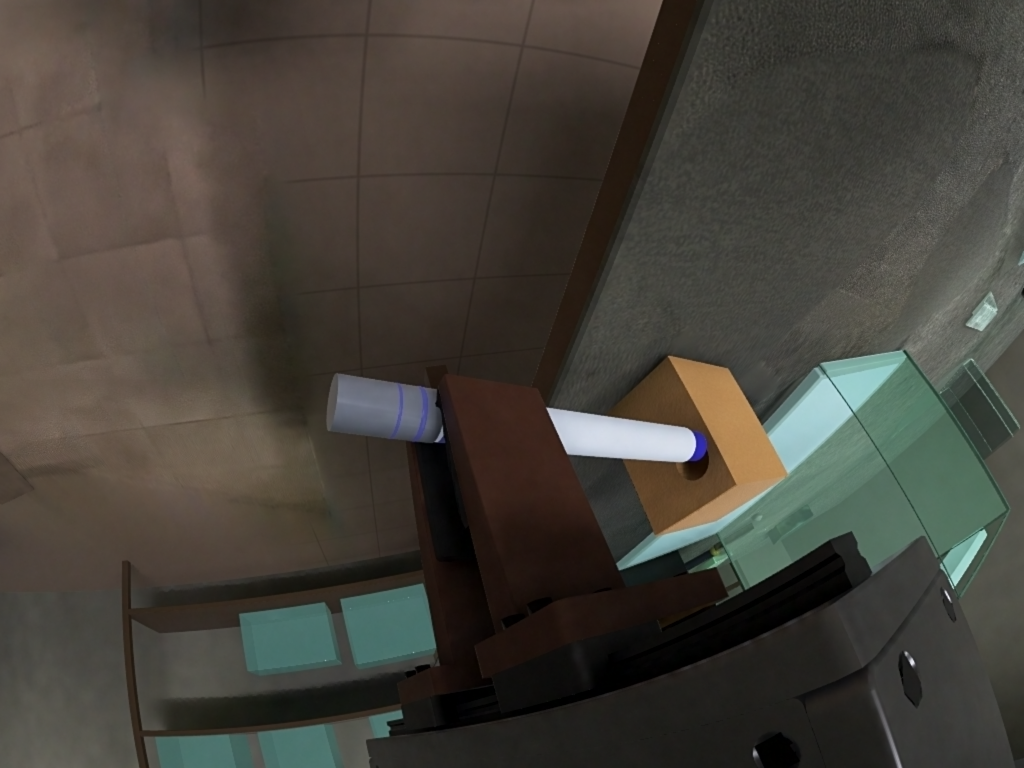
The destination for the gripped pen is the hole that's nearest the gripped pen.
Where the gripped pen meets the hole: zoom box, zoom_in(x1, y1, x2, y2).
zoom_in(570, 370, 770, 570)
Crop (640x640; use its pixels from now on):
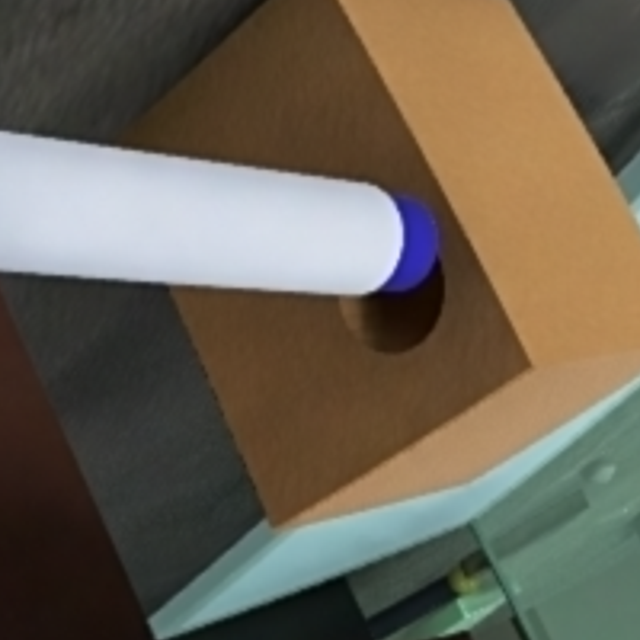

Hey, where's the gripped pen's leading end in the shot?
(402, 243)

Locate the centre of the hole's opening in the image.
(390, 288)

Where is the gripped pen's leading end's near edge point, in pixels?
(440, 241)

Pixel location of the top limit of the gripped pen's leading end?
(402, 196)

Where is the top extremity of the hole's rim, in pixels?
(388, 222)

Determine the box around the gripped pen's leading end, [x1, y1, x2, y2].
[366, 196, 439, 291]

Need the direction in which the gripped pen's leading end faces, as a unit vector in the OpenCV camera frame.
[0.86, 0.15, 0.50]

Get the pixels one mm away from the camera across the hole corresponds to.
6.6

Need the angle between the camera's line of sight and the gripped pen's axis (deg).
38°

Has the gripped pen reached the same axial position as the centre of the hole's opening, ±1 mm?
no

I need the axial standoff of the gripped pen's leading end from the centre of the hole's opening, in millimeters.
7.8 mm

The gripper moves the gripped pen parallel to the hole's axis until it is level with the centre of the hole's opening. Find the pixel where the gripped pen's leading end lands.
(436, 242)

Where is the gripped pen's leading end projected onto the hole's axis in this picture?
(355, 290)

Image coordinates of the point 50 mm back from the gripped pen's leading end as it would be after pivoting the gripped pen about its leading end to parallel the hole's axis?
(113, 249)

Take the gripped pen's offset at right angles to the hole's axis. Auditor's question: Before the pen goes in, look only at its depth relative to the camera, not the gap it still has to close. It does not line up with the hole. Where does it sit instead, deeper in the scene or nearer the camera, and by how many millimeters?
Nearer the camera, 7.1 mm

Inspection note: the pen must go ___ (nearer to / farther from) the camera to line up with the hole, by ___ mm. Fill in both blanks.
Farther from, 7.1 mm

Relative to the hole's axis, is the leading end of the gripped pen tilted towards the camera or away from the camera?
towards

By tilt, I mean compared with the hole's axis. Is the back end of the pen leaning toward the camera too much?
No

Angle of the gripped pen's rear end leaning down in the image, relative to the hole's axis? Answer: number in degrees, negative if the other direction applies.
-5
